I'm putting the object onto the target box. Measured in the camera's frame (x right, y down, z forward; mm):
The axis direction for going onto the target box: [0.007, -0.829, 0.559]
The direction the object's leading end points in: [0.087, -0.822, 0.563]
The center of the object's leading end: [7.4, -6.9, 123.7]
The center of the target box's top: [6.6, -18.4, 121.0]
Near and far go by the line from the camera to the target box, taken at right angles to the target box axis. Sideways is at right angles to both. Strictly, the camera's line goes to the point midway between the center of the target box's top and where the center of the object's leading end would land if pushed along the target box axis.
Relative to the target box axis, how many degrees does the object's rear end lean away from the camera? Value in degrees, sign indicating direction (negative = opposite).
-1
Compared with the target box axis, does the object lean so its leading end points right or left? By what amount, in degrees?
5° right
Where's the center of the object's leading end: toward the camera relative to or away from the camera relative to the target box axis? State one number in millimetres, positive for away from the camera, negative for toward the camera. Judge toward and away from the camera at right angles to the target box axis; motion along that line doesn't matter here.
+8.8
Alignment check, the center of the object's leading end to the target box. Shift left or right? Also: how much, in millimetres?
0.2 mm left
